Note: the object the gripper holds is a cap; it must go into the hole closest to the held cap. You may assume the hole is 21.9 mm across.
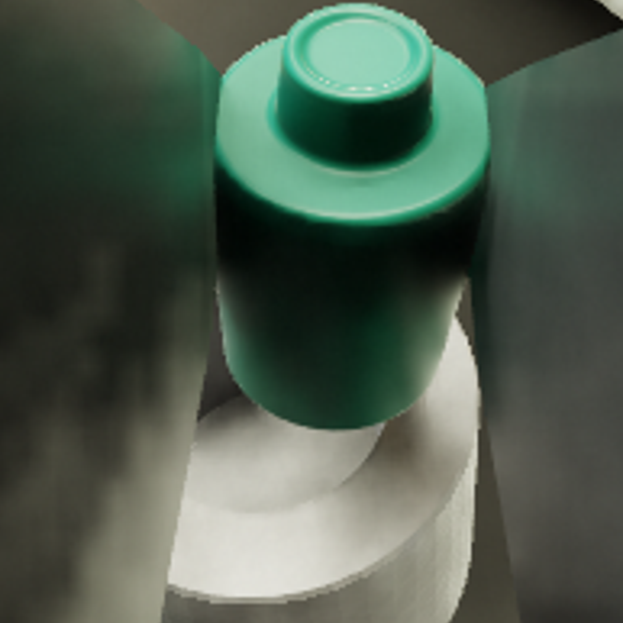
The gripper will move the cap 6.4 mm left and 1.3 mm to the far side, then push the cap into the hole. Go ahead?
No. Swing the cap's rear end 6 deg left and 5 deg to the near side, pivoting on its leading end. Then make that move, and slide it straight in.
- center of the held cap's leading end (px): x=332, y=343
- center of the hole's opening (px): x=258, y=391
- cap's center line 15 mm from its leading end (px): x=341, y=210
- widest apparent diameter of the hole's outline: 262 px
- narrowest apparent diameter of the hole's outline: 227 px
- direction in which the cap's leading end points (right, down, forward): [0.00, 0.69, 0.72]
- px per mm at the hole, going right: 12.1
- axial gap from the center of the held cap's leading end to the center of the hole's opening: 7.5 mm
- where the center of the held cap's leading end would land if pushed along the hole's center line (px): x=337, y=392
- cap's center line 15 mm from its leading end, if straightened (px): x=319, y=226
